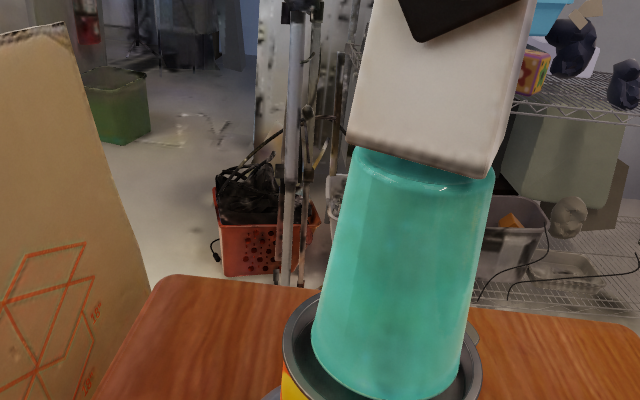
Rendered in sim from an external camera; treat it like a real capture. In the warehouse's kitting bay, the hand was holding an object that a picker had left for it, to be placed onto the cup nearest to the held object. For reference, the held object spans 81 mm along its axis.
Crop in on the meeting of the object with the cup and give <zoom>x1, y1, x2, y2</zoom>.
<zoom>310, 0, 590, 280</zoom>
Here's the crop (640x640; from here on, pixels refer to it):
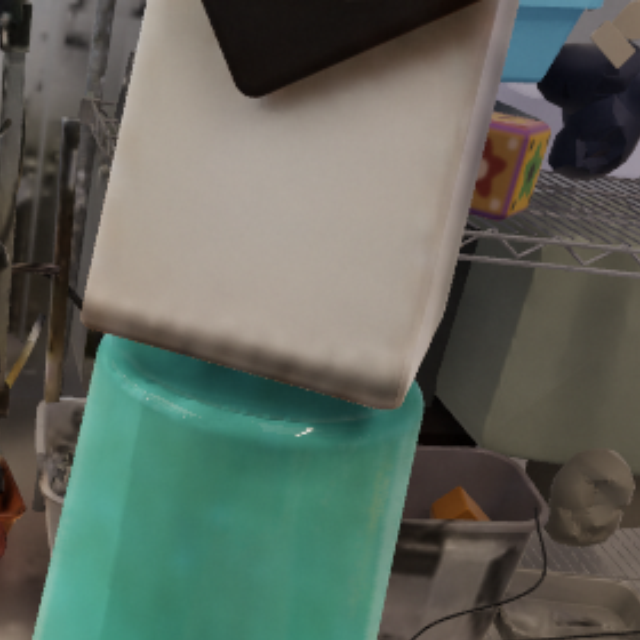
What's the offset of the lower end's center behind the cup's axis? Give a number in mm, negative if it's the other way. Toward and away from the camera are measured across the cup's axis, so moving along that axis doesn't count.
0.4
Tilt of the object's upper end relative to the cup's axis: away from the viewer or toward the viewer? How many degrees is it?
Toward, 1°
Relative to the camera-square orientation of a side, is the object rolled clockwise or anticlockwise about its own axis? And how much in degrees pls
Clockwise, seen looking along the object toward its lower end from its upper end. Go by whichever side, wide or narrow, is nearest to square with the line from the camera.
Clockwise, 11°
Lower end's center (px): [270, 320]
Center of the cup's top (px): [260, 358]
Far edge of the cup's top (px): [271, 308]
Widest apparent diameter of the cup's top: 327 px
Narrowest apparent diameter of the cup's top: 115 px
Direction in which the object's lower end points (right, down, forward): [-0.11, 0.87, 0.48]
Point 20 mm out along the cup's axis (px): [296, 190]
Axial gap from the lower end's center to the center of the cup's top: 4.7 mm
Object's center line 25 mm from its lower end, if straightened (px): [318, 99]
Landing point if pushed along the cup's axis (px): [262, 358]
